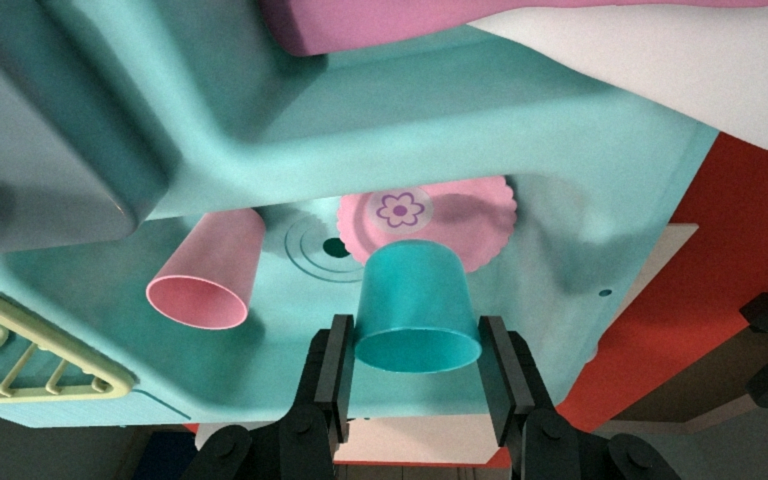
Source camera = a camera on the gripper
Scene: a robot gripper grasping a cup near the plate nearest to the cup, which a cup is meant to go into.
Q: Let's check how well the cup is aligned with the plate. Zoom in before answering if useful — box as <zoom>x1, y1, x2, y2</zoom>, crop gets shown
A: <zoom>230, 70, 610, 450</zoom>
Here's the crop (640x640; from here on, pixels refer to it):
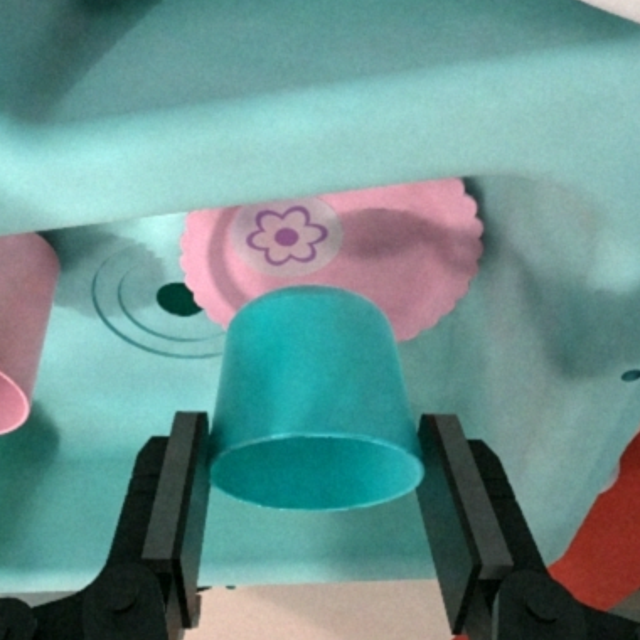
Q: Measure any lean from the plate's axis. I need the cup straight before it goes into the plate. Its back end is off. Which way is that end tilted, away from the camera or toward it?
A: Away from the camera.
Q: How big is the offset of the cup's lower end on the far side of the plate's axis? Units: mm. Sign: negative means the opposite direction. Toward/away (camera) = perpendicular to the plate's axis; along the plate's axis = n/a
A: -4
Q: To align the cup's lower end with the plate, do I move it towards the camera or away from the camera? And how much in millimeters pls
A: 4 mm away
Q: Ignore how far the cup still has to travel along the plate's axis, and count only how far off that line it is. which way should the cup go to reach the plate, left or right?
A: right
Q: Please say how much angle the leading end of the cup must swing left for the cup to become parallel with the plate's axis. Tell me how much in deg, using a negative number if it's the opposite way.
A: 1
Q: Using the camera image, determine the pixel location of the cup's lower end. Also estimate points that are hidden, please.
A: (307, 324)
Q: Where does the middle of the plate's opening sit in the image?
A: (322, 267)
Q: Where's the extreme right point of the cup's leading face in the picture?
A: (381, 320)
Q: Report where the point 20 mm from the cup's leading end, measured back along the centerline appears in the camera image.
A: (310, 391)
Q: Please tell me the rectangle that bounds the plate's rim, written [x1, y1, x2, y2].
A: [197, 161, 451, 345]
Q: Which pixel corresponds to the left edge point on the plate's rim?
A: (198, 275)
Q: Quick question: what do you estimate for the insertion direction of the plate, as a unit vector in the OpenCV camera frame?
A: [0.02, -0.71, 0.70]
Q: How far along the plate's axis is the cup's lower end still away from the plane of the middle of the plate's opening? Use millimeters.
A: 26 mm
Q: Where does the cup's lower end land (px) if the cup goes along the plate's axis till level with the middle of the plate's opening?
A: (304, 258)
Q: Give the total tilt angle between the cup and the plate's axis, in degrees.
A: 7
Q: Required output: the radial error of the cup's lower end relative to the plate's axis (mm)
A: 7
